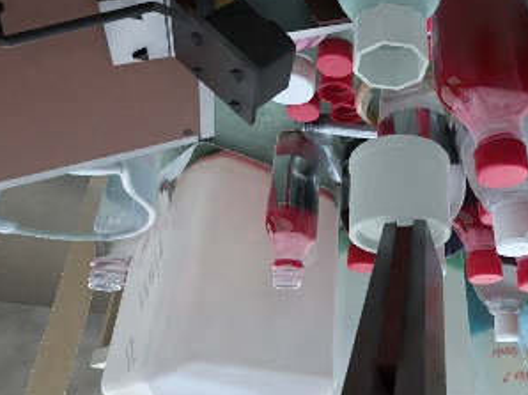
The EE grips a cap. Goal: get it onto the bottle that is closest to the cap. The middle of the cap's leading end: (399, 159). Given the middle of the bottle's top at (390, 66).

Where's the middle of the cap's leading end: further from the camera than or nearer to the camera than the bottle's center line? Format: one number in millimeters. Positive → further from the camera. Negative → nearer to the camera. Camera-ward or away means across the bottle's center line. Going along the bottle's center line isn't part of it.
+5.9
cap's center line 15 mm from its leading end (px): (399, 202)
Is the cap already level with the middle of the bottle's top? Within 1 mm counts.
no
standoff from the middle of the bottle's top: 32.3 mm
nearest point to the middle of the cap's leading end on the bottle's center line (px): (392, 150)
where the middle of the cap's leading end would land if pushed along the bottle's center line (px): (397, 77)
